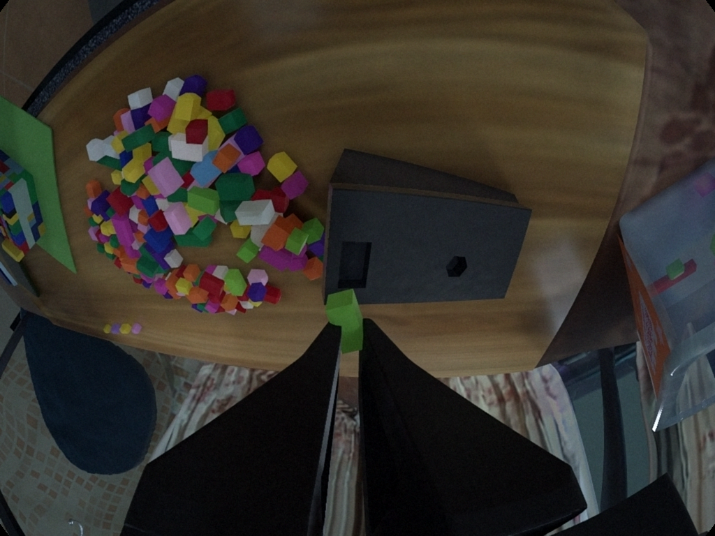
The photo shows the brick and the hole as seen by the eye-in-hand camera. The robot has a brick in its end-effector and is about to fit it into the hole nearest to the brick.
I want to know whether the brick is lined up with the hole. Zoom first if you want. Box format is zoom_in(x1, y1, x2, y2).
zoom_in(280, 170, 460, 350)
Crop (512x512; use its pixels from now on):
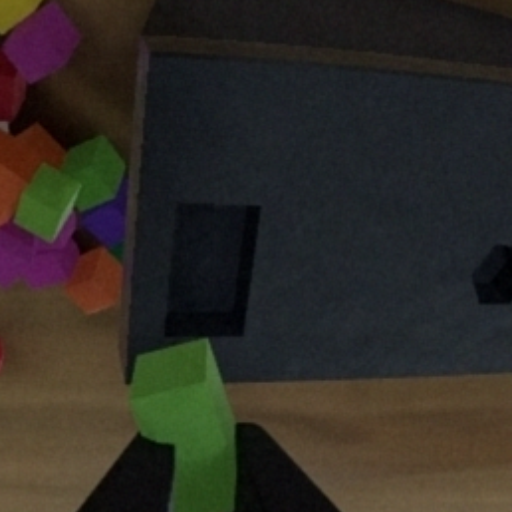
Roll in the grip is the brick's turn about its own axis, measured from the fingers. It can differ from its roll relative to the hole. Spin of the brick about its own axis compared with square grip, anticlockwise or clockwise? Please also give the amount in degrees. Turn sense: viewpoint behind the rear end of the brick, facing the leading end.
21 degrees anticlockwise
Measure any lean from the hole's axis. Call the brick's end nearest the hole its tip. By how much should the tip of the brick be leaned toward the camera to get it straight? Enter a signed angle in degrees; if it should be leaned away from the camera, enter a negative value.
9°
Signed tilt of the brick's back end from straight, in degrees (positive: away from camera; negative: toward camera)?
-9°
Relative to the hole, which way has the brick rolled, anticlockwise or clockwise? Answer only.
Anticlockwise
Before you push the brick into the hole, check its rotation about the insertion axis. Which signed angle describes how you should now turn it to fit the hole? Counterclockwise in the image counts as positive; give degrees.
-22°
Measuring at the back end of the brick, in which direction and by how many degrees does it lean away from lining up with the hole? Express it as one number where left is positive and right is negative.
+10°
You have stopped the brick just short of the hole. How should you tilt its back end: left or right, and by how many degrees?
Right, 10°
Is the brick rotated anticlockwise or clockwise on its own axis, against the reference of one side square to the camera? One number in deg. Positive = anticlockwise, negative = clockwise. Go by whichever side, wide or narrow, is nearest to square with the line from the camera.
+20
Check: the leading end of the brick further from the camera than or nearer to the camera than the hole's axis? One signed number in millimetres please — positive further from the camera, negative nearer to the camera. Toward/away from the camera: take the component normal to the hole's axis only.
+4.5
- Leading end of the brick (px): [193, 409]
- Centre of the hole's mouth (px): [211, 273]
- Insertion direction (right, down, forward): [-0.20, -0.45, 0.87]
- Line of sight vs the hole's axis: 29 degrees
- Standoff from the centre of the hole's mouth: 19.9 mm
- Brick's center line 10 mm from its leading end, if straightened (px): [210, 465]
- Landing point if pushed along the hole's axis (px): [167, 320]
